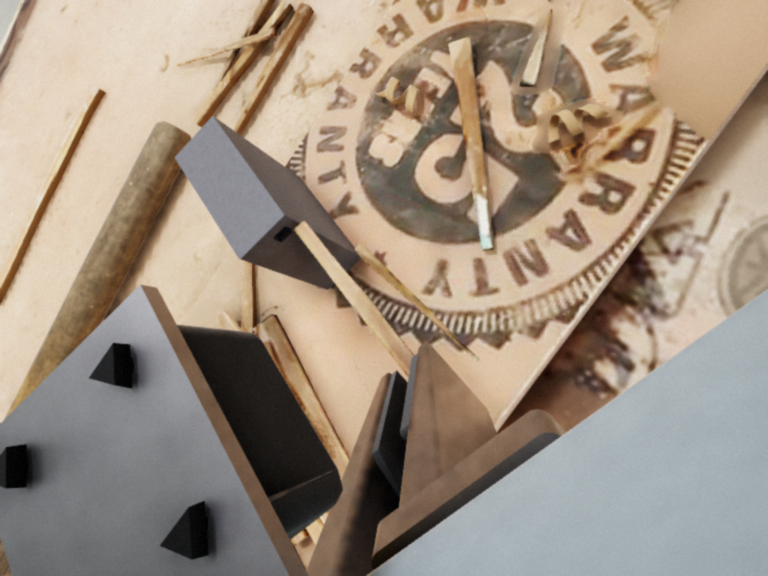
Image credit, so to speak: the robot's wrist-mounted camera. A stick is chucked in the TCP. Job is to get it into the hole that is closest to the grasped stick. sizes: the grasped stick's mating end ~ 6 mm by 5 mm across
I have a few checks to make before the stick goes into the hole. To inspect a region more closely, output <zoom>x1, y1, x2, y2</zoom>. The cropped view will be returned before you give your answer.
<zoom>250, 180, 380, 310</zoom>
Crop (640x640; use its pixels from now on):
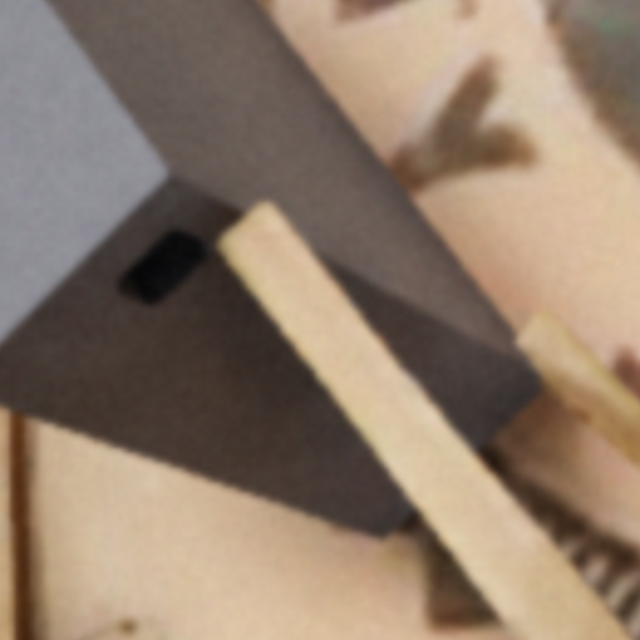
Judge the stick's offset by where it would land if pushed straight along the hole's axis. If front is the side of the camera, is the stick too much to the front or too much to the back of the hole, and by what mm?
Too much to the front, 1.2 mm.
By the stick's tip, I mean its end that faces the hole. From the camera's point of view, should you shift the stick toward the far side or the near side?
The far side
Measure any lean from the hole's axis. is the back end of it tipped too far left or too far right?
right
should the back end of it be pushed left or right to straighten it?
left
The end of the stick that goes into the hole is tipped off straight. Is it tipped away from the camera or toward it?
toward
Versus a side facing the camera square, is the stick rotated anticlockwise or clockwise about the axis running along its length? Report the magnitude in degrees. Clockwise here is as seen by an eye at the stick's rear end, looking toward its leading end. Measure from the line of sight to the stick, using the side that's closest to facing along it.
Anticlockwise, 5.9 deg
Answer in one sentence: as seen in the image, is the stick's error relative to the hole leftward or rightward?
Its error is rightward.
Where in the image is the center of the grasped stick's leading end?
[249, 229]
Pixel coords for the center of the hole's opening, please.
[163, 268]
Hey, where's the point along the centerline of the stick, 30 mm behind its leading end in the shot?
[504, 548]
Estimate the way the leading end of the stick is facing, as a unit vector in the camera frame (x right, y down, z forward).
[-0.62, -0.76, 0.19]
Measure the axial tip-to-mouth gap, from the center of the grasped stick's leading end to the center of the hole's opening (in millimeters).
2.3 mm
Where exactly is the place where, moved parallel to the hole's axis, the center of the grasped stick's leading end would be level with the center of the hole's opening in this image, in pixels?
[234, 207]
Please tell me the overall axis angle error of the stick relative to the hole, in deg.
11.9 deg
